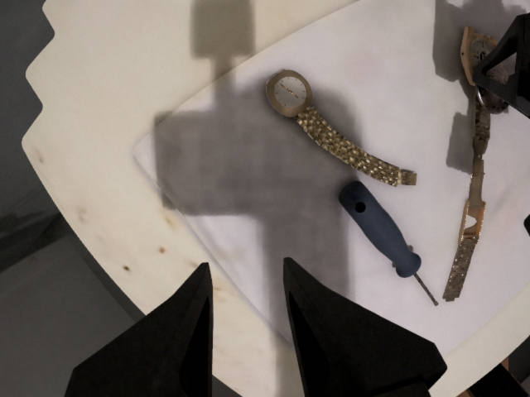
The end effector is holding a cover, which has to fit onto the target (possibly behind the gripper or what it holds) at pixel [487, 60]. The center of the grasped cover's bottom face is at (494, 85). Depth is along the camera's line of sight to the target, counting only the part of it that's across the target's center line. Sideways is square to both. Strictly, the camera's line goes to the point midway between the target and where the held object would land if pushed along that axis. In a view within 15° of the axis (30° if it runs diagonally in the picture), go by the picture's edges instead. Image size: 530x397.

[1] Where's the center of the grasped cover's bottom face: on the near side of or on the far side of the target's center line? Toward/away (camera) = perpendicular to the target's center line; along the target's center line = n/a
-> near side
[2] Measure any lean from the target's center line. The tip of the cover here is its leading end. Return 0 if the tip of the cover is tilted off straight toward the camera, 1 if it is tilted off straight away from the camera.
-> 1
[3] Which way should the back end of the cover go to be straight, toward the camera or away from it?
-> Away from the camera, by 3°.
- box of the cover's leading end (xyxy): [474, 57, 511, 114]
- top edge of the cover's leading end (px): (487, 57)
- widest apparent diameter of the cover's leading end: 58 px
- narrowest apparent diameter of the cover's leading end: 36 px
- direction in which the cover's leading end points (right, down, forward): [0.01, -0.34, 0.94]
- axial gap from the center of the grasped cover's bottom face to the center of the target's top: 0.99 cm
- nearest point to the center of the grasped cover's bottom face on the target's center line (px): (494, 58)
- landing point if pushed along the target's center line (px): (487, 87)
